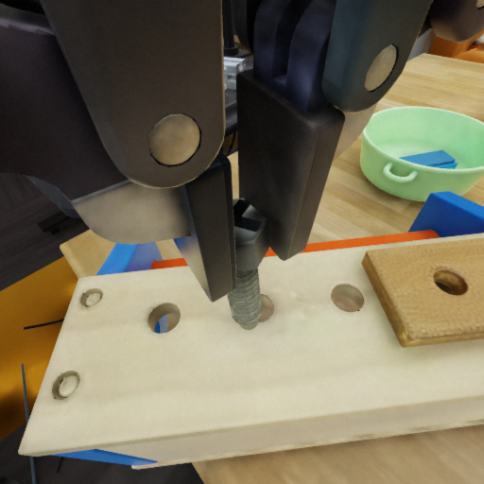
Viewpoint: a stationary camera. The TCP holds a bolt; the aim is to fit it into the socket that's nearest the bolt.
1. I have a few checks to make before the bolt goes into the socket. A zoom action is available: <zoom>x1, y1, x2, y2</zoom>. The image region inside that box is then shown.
<zoom>120, 210, 310, 400</zoom>
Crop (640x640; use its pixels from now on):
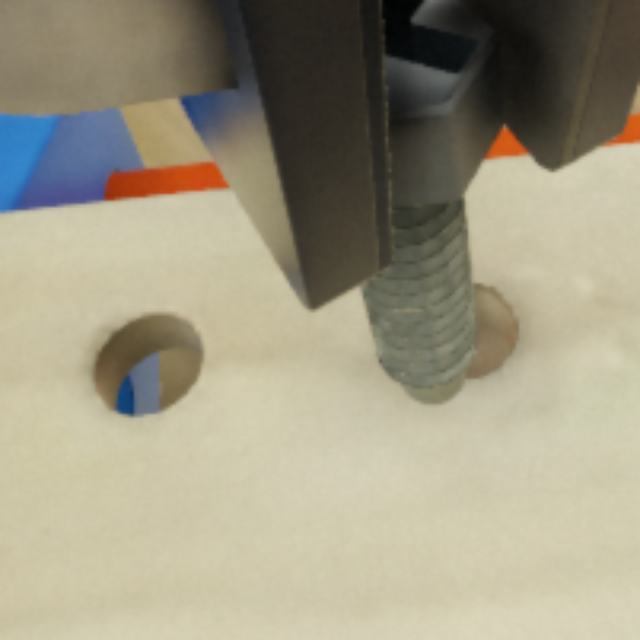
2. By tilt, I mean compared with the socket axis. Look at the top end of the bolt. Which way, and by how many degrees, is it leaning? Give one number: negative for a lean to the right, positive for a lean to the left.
+3°
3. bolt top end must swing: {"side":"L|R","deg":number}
{"side":"R","deg":3}
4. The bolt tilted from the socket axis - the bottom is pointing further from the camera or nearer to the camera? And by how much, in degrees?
4° nearer
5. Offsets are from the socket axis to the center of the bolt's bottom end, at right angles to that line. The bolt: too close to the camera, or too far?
Too close
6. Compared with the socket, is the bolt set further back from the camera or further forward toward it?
Further forward
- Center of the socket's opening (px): [461, 326]
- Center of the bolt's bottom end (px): [433, 377]
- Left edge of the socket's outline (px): [407, 328]
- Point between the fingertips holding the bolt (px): [396, 121]
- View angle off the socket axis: 28°
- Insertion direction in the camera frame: [0.05, 0.66, 0.75]
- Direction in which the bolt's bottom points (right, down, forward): [0.10, 0.70, 0.71]
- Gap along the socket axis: 10.8 mm
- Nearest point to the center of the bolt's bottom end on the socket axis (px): [460, 283]
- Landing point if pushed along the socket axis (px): [436, 416]
